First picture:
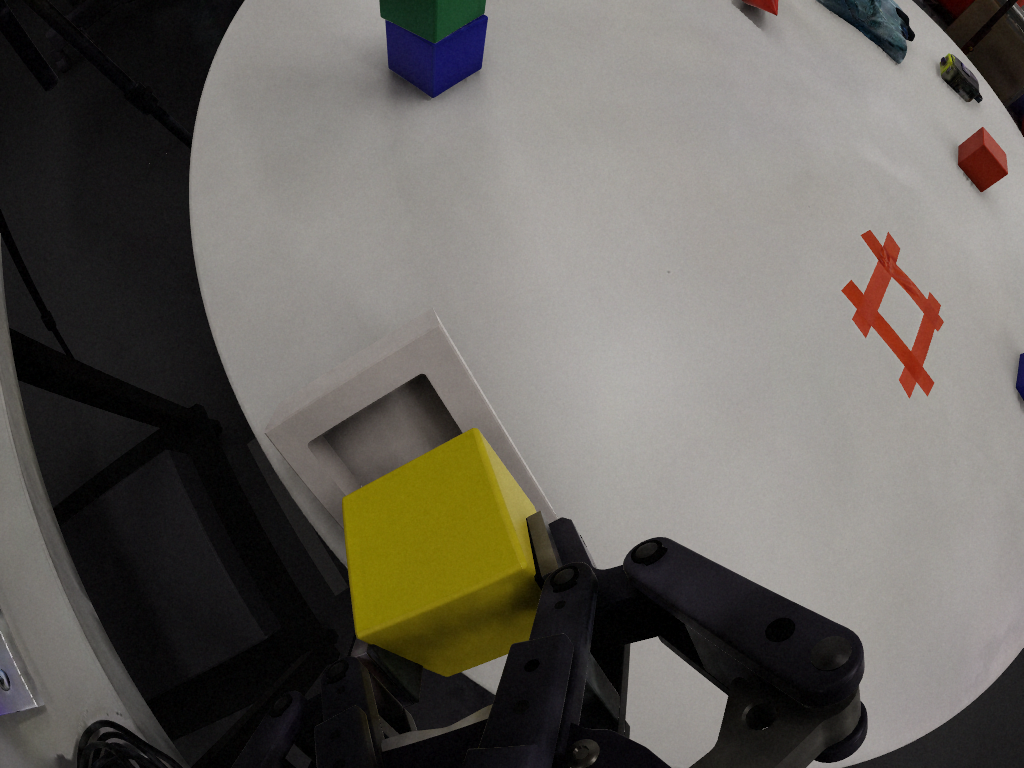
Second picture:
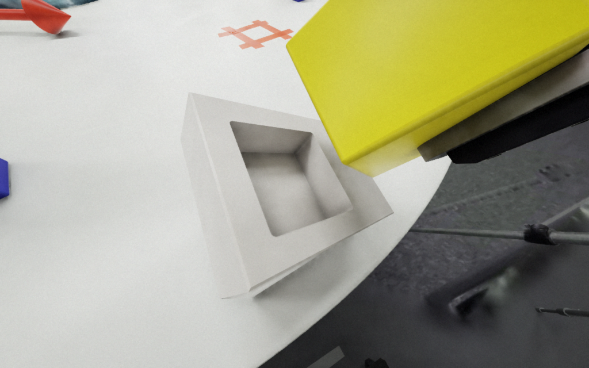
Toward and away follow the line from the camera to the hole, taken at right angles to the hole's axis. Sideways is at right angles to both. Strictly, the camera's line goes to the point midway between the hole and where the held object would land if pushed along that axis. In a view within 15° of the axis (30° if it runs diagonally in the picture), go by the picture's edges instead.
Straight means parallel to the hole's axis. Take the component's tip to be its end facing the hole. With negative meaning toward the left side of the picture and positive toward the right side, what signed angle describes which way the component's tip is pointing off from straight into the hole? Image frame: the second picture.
-13°
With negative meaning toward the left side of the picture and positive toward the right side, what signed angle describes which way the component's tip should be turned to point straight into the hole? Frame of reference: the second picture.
+13°
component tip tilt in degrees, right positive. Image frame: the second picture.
-13
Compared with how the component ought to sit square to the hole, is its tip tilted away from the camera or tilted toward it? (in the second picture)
Toward it
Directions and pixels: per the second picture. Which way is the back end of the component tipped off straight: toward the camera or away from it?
The back end is tipped away from the camera.
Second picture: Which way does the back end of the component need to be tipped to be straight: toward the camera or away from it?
The back end needs to be tipped toward the camera.
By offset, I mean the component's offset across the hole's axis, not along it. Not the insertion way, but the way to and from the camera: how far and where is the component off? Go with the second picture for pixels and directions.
14 mm too far from the camera
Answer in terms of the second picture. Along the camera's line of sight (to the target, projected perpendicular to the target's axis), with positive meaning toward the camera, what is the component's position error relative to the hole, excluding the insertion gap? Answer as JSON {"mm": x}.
{"mm": -14}
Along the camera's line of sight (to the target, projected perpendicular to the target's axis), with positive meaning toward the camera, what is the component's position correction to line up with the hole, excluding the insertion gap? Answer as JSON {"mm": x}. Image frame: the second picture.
{"mm": 14}
